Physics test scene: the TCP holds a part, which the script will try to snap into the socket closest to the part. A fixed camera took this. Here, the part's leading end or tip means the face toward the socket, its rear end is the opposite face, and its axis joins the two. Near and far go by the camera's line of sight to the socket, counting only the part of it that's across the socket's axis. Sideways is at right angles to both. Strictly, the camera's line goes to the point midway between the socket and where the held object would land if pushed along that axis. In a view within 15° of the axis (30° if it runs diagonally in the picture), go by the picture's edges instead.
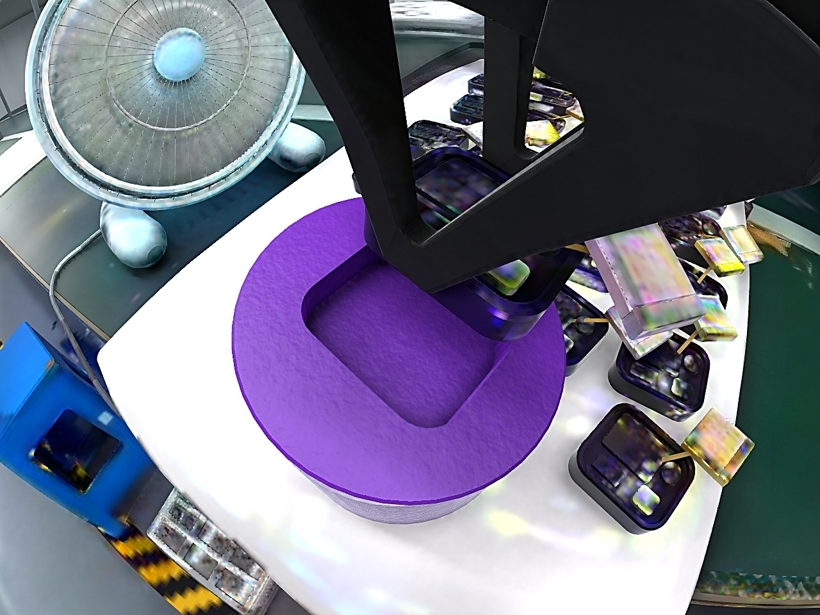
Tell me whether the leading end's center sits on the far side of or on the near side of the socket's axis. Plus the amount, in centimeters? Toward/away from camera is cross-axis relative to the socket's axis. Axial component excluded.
far side, 1.71 cm

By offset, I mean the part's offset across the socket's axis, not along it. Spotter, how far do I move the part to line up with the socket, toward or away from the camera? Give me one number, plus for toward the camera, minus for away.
+17.1 mm

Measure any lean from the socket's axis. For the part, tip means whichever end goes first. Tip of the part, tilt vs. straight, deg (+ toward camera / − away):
2°

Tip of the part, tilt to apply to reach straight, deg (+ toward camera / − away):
-2°

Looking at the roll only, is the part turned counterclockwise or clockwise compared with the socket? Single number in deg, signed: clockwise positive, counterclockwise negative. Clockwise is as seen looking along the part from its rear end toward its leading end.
0

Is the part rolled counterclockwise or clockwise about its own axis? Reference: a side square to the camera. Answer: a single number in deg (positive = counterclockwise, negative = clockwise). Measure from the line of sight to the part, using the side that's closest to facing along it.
-19

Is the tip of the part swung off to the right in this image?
Yes.

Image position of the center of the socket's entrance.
(409, 320)

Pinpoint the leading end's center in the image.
(471, 248)

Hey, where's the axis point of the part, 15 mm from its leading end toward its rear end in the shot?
(487, 206)

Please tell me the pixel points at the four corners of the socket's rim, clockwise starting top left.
(285, 307), (392, 225), (523, 332), (432, 444)

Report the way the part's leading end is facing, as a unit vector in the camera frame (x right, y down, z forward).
[-0.14, 0.53, 0.84]

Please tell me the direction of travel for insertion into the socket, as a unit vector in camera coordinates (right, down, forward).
[-0.17, 0.48, 0.86]

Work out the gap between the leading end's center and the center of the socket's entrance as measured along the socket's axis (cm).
1.74 cm

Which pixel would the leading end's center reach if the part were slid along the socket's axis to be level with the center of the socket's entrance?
(453, 284)

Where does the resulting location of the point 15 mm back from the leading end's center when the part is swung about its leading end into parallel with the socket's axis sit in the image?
(490, 208)

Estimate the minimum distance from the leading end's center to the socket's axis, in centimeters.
1.85 cm
